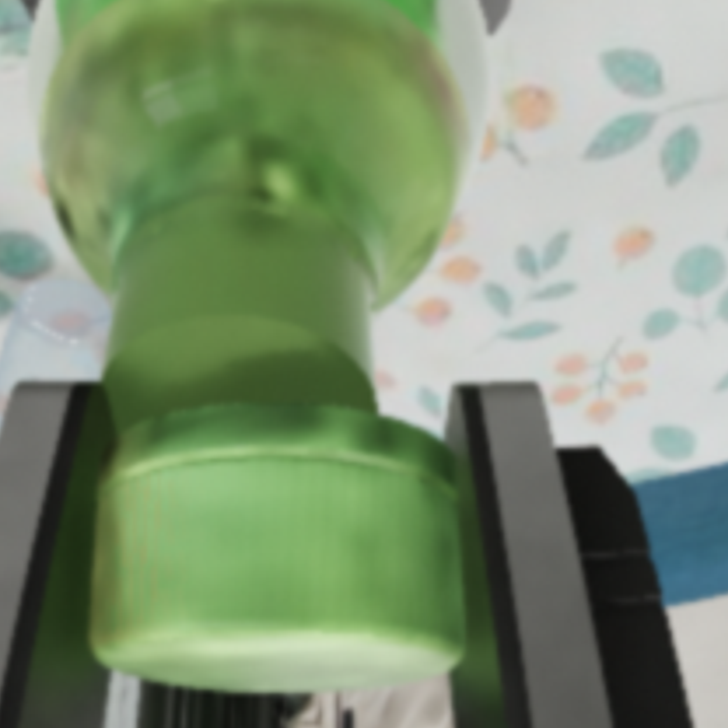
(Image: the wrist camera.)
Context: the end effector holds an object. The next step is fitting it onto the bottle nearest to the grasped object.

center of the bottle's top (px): (236, 417)
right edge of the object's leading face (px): (454, 478)
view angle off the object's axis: 69°
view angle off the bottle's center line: 50°
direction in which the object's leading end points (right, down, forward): [0.00, -0.84, 0.54]
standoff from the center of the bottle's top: 6 mm
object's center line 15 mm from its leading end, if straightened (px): (275, 631)
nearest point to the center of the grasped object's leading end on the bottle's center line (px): (232, 472)
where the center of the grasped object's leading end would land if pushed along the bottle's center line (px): (280, 421)

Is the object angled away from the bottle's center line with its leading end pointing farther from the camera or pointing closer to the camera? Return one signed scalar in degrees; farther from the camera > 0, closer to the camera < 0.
-16

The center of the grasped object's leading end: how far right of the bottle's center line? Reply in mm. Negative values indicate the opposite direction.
+4

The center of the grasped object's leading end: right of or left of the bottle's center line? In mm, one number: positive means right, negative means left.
+4
